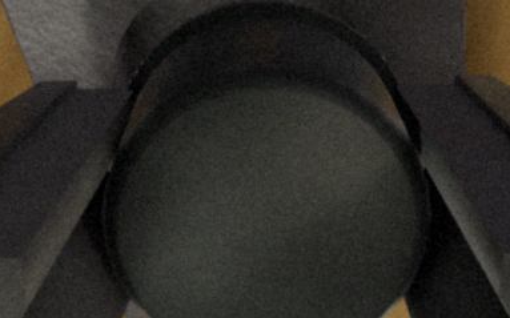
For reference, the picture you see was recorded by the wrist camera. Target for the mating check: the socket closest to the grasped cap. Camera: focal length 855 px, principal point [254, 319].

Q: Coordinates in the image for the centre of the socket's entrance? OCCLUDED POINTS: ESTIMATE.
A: [242, 106]
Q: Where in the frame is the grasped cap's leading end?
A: [263, 150]
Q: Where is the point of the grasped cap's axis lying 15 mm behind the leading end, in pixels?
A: [265, 196]
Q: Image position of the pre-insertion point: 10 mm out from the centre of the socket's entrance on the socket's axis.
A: [238, 140]
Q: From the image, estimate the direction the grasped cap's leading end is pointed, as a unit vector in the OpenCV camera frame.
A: [0.00, -0.52, 0.85]
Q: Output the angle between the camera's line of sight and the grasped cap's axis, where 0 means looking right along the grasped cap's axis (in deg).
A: 20
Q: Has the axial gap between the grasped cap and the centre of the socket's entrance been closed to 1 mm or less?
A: no
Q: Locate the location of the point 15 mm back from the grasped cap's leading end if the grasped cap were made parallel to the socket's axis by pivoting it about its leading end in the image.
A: [259, 215]
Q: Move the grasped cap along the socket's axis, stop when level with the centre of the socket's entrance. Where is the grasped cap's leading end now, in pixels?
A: [267, 94]
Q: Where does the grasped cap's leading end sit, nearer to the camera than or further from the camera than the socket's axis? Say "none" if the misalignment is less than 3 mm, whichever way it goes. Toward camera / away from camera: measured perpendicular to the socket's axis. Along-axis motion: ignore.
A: none
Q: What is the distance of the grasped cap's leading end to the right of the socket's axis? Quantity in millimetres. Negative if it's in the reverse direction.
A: 3.4
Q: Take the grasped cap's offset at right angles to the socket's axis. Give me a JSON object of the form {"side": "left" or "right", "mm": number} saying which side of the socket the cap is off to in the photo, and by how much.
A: {"side": "right", "mm": 3.4}
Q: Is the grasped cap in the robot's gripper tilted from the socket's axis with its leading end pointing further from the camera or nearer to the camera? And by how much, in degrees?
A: 10 degrees further
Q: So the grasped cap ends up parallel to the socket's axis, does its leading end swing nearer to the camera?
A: yes
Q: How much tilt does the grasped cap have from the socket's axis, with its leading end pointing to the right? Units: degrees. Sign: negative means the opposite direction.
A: -2
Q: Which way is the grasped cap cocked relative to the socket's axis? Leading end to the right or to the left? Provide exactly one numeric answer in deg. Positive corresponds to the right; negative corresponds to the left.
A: -2
